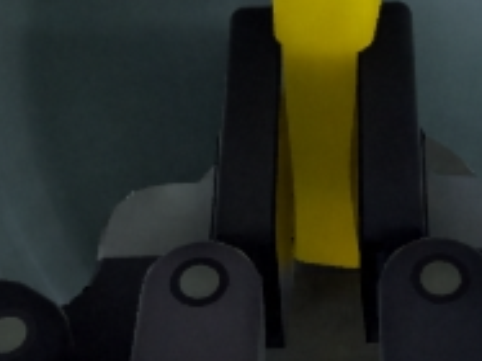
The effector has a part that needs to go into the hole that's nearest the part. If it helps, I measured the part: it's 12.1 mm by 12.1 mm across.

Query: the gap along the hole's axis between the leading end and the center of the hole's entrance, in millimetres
2.4 mm
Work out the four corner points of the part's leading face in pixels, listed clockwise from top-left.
(302, 209), (381, 218), (369, 277), (286, 267)
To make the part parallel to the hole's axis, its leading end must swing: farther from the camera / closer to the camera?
farther
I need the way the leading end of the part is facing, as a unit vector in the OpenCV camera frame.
[0.04, 0.86, 0.50]
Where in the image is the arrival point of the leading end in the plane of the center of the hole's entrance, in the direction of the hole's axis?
(336, 253)
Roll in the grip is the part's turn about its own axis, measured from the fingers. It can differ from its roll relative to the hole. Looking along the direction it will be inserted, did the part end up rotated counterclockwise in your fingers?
No
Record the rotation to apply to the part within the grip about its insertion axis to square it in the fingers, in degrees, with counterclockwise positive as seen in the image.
+10°
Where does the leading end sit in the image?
(335, 242)
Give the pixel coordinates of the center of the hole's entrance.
(333, 232)
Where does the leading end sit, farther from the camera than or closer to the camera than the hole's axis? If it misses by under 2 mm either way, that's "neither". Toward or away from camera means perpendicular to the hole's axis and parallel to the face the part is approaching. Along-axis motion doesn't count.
closer
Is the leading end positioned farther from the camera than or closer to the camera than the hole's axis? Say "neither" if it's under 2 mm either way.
closer
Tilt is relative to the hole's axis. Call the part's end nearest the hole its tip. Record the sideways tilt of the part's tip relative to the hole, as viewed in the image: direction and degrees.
Left, 4°
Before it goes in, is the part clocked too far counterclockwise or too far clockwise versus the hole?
clockwise
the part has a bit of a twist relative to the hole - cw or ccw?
cw
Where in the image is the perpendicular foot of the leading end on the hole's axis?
(332, 221)
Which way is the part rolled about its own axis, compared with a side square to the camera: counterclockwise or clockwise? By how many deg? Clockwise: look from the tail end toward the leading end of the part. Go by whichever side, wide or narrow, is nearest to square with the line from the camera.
clockwise, 11 deg
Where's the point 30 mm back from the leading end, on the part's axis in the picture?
(329, 66)
